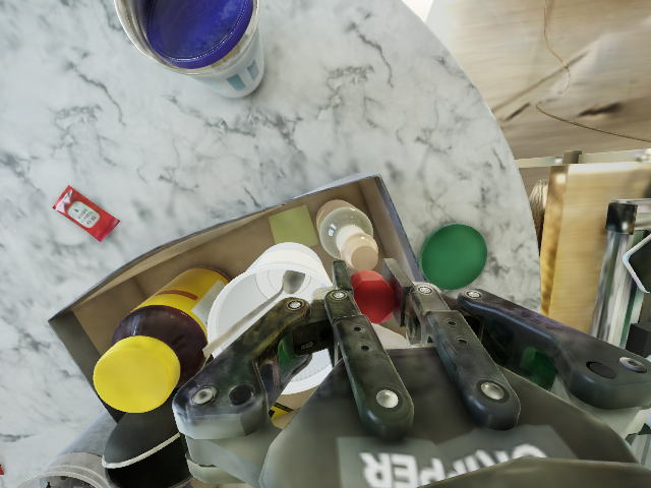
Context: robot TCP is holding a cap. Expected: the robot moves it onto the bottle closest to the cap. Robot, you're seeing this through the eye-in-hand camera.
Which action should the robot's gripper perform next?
Shift the cap 4.7 mm right and 10.0 mm toward the top of the picture. Then slide it straight on.
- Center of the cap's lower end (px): (365, 290)
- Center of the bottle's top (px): (364, 259)
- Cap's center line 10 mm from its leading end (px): (369, 298)
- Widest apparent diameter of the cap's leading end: 43 px
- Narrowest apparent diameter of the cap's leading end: 40 px
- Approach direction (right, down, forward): [-0.07, -0.22, 0.97]
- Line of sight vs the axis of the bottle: 19°
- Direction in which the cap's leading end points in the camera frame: [-0.06, -0.23, 0.97]
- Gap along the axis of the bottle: 28.6 mm
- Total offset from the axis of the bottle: 11.0 mm
